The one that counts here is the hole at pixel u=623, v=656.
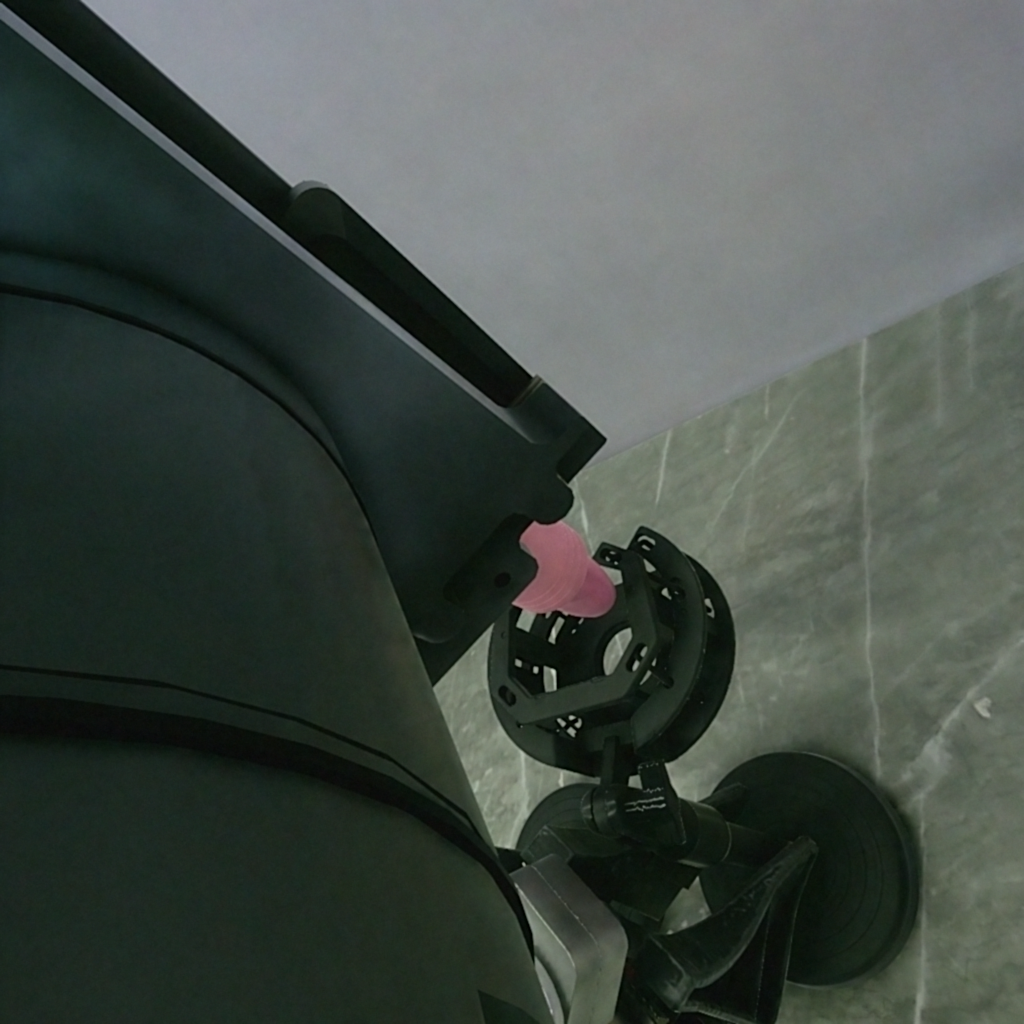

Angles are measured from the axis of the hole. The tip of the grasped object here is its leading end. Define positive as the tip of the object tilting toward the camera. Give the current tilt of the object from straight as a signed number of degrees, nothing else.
-7

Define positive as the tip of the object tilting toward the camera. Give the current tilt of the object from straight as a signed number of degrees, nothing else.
-7

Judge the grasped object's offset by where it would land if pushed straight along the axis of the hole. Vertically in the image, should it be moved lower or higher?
Lower

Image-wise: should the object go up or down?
Down

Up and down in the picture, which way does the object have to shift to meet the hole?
Down

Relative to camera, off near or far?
Near

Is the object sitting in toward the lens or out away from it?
in

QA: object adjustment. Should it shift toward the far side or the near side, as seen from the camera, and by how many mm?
Far side, 11.8 mm
